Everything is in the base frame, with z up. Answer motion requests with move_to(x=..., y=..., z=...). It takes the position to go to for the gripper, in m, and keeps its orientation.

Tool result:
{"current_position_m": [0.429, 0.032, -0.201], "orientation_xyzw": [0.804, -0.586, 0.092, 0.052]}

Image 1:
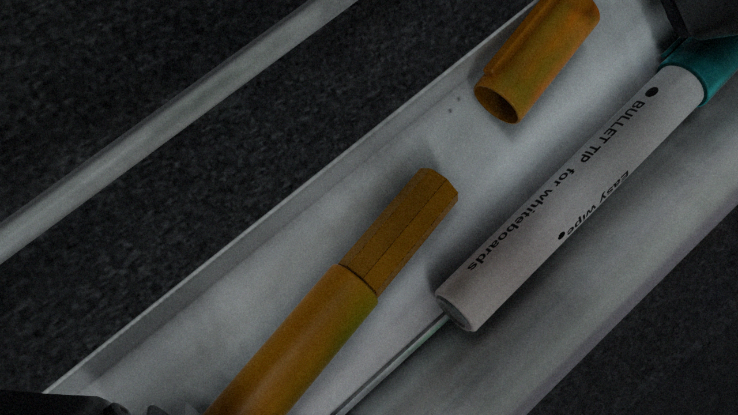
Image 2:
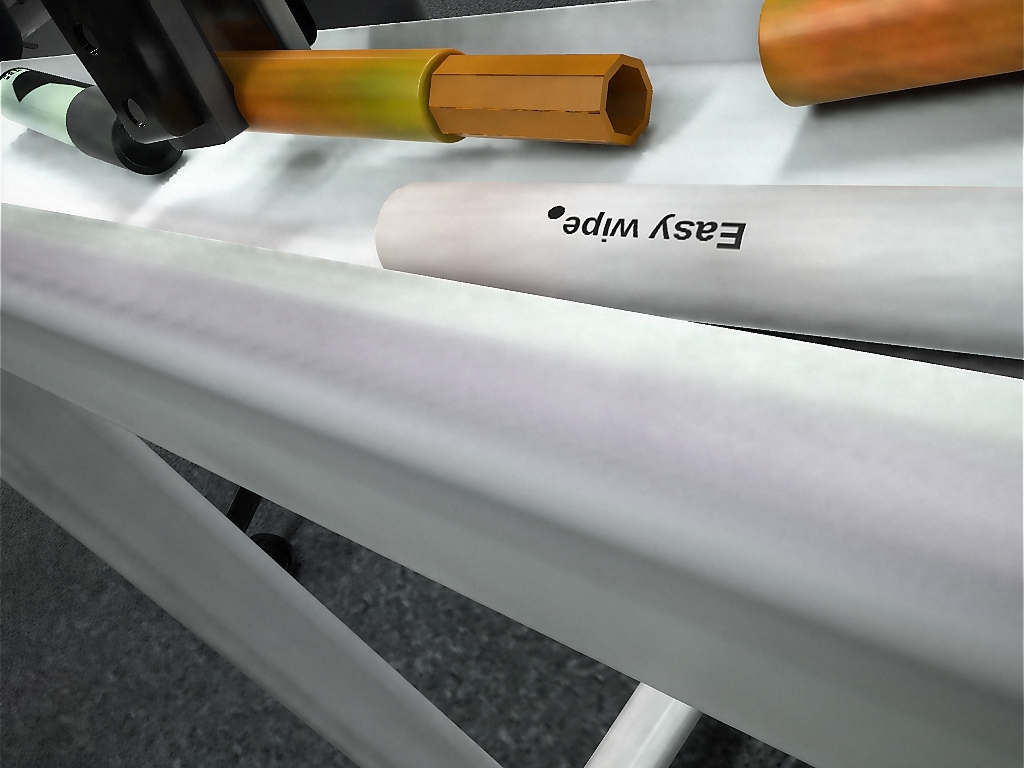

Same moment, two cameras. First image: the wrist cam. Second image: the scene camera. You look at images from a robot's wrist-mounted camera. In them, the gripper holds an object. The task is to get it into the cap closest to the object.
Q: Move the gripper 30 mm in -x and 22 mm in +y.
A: move_to(x=0.399, y=0.054, z=-0.201)
